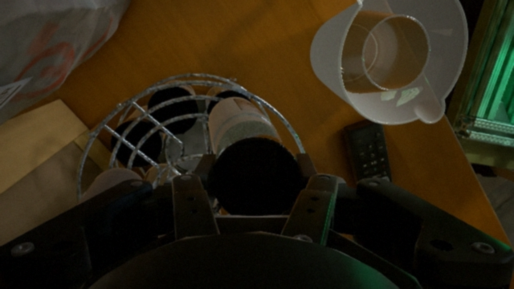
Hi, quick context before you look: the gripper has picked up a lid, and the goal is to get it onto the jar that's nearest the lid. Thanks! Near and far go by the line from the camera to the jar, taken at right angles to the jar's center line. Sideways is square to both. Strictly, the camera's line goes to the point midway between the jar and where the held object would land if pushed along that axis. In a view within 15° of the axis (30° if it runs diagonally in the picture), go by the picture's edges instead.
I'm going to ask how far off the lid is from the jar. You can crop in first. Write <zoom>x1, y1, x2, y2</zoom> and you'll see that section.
<zoom>180, 90, 330, 240</zoom>
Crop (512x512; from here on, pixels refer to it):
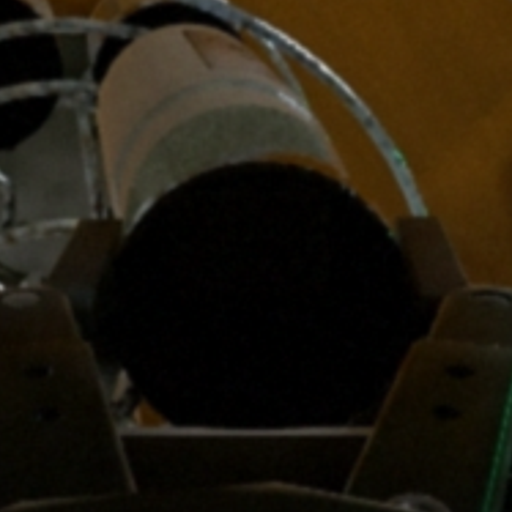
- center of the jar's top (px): [228, 193]
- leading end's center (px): [259, 287]
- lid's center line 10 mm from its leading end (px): [260, 306]
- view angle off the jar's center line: 18°
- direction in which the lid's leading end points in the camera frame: [-0.02, -0.20, 0.98]
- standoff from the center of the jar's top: 30.2 mm
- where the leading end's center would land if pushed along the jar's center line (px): [230, 229]
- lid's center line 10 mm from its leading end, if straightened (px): [271, 310]

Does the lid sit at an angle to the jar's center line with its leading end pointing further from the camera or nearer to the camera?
further

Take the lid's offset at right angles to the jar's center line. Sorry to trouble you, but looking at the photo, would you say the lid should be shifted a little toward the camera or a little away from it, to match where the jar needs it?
toward
